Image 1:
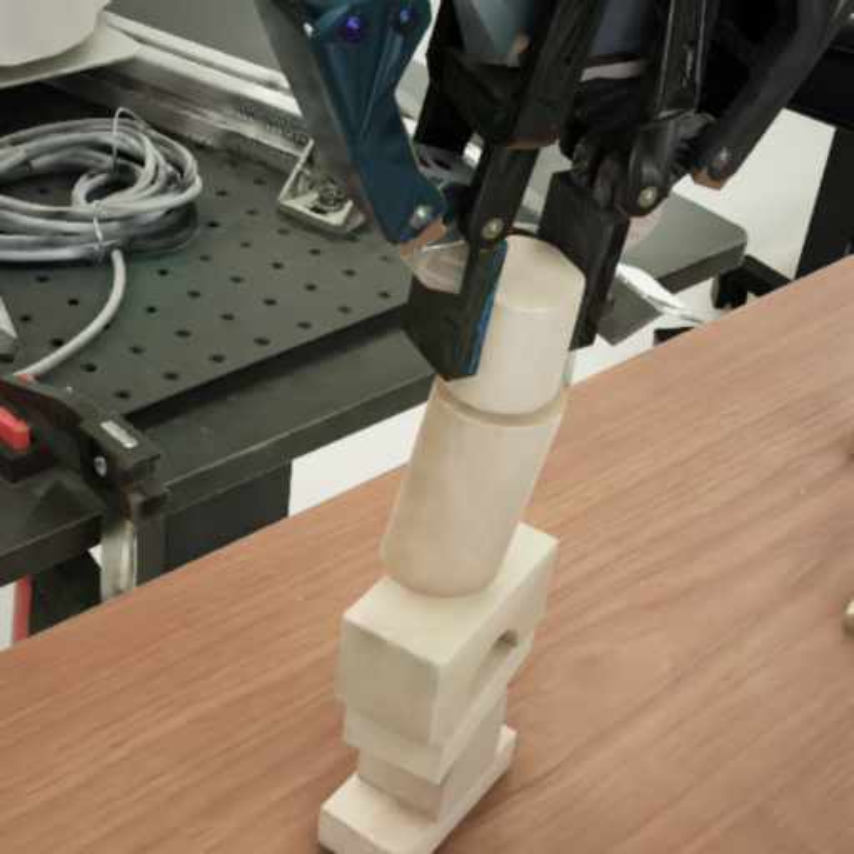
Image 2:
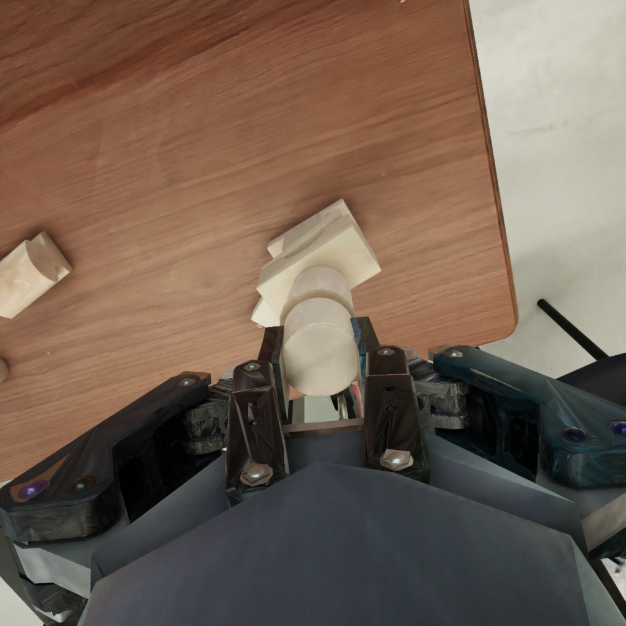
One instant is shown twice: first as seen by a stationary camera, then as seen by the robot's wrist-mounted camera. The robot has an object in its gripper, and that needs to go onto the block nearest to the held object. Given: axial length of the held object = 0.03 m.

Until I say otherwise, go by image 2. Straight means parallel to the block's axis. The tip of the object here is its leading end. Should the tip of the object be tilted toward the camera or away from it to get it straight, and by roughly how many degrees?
Toward the camera, 6.0°
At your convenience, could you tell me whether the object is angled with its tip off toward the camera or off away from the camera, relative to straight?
Away
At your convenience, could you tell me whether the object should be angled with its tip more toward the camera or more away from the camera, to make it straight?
Toward
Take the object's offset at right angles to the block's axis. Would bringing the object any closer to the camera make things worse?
No
